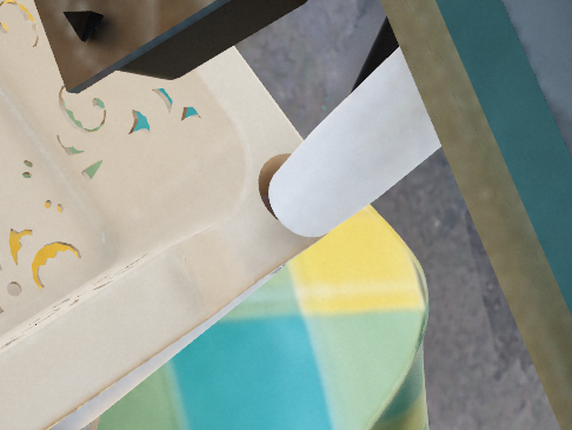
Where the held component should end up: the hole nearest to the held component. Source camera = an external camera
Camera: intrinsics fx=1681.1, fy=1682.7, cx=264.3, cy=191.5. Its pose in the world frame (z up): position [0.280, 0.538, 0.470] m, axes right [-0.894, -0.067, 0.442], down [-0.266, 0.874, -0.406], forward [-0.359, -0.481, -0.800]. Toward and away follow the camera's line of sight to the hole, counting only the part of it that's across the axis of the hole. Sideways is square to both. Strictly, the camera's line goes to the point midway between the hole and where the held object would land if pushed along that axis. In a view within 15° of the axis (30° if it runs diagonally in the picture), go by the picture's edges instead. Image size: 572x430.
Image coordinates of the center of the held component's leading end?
(303, 201)

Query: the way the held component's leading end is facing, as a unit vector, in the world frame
[-0.02, -0.01, -1.00]

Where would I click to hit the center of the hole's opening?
(295, 191)

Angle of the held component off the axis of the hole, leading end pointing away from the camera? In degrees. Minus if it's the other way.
1

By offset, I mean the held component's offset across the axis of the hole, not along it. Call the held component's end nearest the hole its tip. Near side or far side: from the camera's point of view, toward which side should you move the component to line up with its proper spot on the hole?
Far side

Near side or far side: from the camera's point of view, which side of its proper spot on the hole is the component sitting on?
Near side

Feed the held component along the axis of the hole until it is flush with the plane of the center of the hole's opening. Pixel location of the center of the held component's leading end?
(284, 217)

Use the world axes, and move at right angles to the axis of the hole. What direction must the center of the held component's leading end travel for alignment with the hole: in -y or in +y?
-y

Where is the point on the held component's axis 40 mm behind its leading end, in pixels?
(408, 107)

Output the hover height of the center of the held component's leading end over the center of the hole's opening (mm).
8.0 mm
